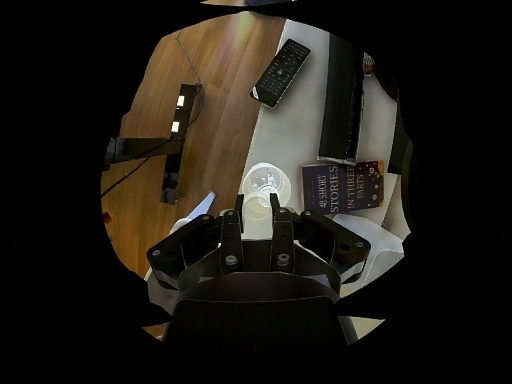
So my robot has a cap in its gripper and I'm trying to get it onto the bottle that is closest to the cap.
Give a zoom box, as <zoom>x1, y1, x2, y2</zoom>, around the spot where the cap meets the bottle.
<zoom>200, 150, 300, 250</zoom>
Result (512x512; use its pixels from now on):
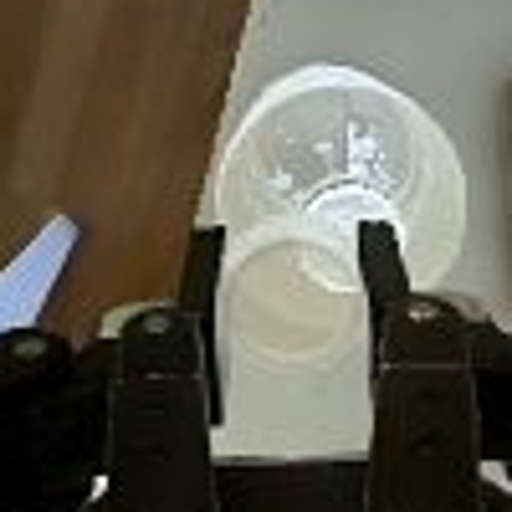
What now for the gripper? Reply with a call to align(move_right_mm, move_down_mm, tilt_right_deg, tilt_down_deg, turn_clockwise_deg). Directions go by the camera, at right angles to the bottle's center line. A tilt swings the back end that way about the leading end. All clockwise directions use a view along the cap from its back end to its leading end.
align(12.2, -3.2, 0, -4, 0)
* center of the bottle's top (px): (352, 243)
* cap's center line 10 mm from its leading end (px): (293, 303)
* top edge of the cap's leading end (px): (293, 213)
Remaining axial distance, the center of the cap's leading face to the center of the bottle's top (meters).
Hard to tell from nearly end-on: roughly 0.0030 to 0.0250 m. A look from the side would help.
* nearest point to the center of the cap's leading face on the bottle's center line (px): (358, 268)
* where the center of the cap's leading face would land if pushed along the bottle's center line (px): (293, 258)
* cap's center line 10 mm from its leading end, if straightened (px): (292, 299)
